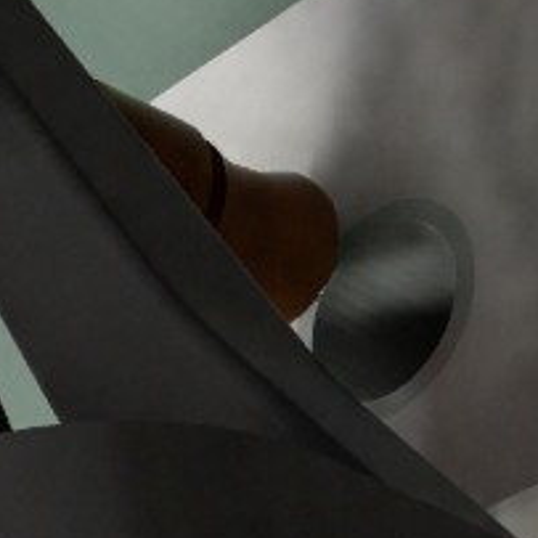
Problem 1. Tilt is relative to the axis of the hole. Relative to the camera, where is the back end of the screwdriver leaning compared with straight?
Toward the camera
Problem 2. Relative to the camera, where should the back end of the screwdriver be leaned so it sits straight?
Away from the camera
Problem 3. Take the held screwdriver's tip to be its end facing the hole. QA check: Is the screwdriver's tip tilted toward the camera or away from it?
The tip is tilted 4° away from the camera.
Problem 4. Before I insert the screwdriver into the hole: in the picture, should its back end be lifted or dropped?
Lifted
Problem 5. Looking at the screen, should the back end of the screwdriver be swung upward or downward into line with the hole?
upward
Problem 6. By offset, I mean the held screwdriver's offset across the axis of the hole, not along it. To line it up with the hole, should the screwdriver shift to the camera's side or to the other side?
the camera's side
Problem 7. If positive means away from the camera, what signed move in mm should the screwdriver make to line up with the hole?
-5.2 mm
